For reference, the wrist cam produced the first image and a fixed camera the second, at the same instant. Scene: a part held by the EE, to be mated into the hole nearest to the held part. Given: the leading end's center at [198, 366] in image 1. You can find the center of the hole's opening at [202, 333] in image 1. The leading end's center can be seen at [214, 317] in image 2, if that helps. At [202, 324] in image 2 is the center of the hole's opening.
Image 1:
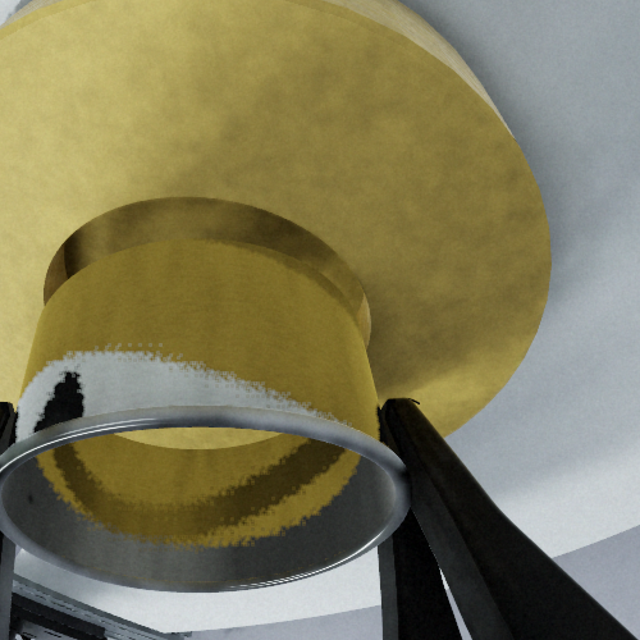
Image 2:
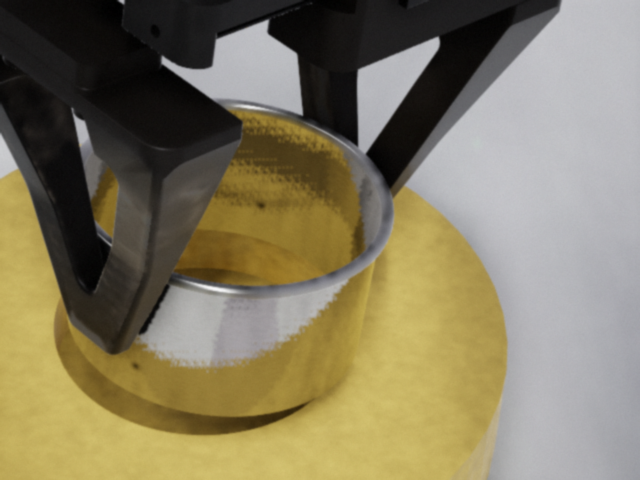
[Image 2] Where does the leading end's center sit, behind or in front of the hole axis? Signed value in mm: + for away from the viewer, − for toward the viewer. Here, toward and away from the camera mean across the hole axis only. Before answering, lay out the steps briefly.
Image 2: leading end at [214, 317], hole at [202, 324]
Image 1: leading end at [198, 366], hole at [202, 333]
Let g be the gap along the axis, d the offset away from image 2's camera, and s the offset to the right in image 2
s ≈ 2.6 mm
In image 2 it looks 1.6 mm out along the axis: 0.7 g + 0.71 d = 1.6
In image 1 it looks 6.7 mm out along the axis: 0.75 g - 0.52 d + 0.4 s = 6.7
Solving: g = 5.4 mm, d = -3.1 mm
So: -3.1

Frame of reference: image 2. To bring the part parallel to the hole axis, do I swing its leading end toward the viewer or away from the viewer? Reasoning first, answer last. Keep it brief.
Leading end at [214, 317]
30 mm back along its center line: [229, 210]
If it were straight, that would be at [216, 218]
The difference has a component of 9.8 px away from the viewer
At about 3.16 px/mm, that's 9.8 / 3.16 = 3.1 mm
Its rear end leans asin(3.1 / 30) = 6° that way, so its leading end points toward the viewer
So: Away

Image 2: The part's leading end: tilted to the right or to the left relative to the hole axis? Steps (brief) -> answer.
Leading end at [214, 317]
30 mm back along its center line: [229, 210]
If it were straight, that would be at [216, 218]
The difference has a component of 13.2 px to the right
At about 4.67 px/mm, that's 13.2 / 4.67 = 2.8 mm
Its rear end leans asin(2.8 / 30) = 5° that way, so its leading end points to the left
So: Left
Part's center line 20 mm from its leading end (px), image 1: [198, 452]
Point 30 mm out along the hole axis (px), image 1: [179, 464]
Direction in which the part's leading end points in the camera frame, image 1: [0.00, -0.63, 0.77]
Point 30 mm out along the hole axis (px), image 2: [204, 227]
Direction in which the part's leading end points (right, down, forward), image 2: [-0.14, 0.79, 0.60]
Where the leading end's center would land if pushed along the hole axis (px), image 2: [213, 334]
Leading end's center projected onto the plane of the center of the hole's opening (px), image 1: [201, 346]
